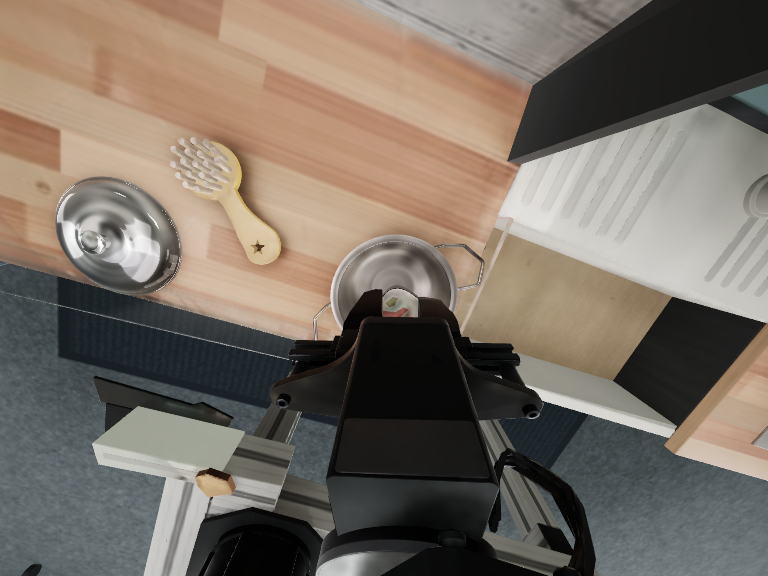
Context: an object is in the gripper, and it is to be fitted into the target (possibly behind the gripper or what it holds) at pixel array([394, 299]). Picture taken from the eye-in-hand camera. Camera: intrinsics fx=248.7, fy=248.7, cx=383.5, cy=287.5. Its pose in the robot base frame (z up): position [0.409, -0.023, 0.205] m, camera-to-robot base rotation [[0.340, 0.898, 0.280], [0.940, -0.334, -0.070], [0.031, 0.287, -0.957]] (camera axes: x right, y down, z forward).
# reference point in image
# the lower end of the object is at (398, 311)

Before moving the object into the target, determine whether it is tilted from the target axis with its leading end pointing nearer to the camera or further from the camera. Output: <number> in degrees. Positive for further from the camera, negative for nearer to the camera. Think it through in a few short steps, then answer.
Leading end at (398, 311)
10 mm back along its center line: (398, 314)
If it were straight, that would be at (399, 317)
The difference has a component of 3.0 px nearer to the camera
At about 1.48 px/mm, that's 3.0 / 1.48 = 2.0 mm
Its rear end leans asin(2.0 / 10) = 12° that way, so its leading end points further from the camera
So: 12
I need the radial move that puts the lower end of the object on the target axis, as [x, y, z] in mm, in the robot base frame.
[-0.4, -0.4, 0.0]
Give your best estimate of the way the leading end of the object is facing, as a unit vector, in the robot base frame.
[0.21, 0.01, -0.98]
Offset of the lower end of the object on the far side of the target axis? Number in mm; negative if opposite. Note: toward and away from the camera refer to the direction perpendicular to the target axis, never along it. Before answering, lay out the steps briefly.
Leading end at (398, 311), target at (394, 299)
Gap along the axis ≈ 23.0 mm
Pushed straight in, it lands at (395, 300)
Its miss has a component of 0.4 px further from the camera
Scale that way ≈ 1.26 px/mm
Offset = 0.4 / 1.26 = 0.3 mm
So: 0.3
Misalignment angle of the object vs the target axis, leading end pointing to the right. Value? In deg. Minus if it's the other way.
2
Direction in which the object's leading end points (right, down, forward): [0.05, -0.10, 0.99]
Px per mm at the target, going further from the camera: 1.3
